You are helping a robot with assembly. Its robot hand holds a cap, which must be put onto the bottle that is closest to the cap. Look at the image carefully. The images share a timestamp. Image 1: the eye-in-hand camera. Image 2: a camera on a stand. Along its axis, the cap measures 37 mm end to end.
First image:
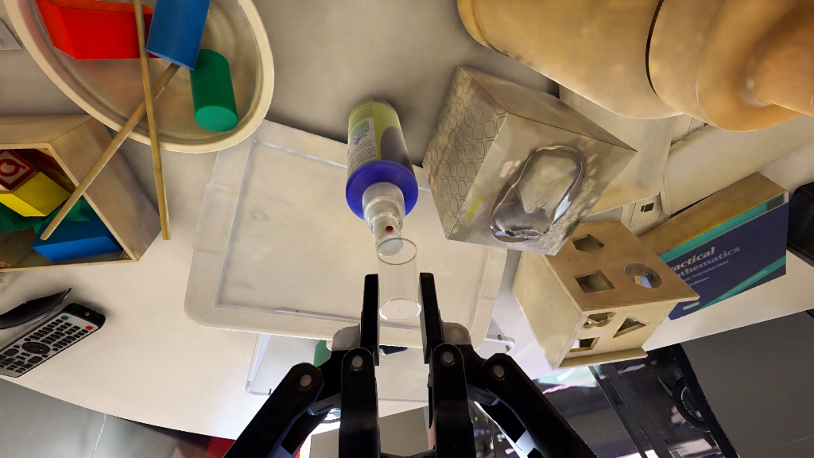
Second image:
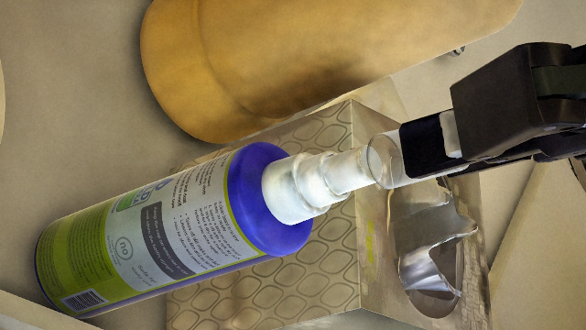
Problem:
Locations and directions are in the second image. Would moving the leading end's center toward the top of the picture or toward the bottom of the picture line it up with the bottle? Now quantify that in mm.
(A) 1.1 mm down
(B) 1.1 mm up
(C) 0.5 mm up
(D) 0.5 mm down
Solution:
B

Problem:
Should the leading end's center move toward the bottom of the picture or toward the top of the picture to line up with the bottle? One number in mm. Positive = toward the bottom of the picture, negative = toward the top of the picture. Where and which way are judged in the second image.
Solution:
-1.1

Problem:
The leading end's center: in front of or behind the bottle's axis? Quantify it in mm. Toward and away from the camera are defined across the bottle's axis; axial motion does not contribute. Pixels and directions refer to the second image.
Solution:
Behind, 3.7 mm

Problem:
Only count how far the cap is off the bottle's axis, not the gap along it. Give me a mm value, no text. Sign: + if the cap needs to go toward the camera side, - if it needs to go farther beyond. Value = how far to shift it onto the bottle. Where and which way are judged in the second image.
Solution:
3.7

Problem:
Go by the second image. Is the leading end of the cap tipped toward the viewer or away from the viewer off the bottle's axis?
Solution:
Away

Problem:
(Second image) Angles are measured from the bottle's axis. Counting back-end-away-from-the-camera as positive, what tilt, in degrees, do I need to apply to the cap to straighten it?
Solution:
5 degrees

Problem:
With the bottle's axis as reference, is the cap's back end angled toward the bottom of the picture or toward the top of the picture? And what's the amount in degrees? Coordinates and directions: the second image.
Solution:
Down, 5 deg

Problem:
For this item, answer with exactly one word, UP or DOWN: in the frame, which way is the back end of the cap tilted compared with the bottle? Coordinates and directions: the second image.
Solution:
DOWN

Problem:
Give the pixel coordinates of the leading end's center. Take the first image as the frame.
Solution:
(396, 251)

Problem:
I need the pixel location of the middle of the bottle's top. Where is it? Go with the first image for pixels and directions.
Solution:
(389, 247)

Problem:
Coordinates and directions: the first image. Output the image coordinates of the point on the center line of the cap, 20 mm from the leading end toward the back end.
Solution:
(398, 281)

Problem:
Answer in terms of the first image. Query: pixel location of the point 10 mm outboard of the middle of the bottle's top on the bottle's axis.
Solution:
(390, 259)

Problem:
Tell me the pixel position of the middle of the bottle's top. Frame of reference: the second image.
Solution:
(371, 163)

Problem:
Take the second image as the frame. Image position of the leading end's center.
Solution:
(384, 161)

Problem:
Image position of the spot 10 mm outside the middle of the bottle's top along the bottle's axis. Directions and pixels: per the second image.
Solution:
(391, 156)

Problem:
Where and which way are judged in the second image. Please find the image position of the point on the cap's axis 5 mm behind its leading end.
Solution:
(394, 159)

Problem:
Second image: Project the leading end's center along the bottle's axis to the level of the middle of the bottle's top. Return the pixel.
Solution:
(377, 164)

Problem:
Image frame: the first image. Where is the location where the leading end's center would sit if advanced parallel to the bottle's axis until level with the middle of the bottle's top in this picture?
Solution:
(396, 247)
